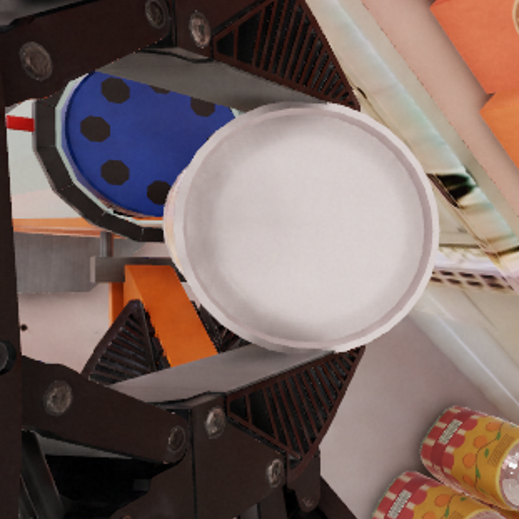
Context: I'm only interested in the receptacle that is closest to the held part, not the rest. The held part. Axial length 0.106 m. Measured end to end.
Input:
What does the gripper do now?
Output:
Swing the held part's tail end 14 degrees away from the camera, pivoting on its leading end. Shift the held part 35.3 mm up in the image and 16.4 mm toward the camera. Then push it straight in.
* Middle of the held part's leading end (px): [257, 226]
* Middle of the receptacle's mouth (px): [162, 139]
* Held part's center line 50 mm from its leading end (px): [280, 227]
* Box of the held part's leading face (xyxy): [163, 142, 341, 307]
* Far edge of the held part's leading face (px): [340, 213]
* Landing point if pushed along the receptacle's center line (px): [226, 225]
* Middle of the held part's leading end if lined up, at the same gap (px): [190, 132]
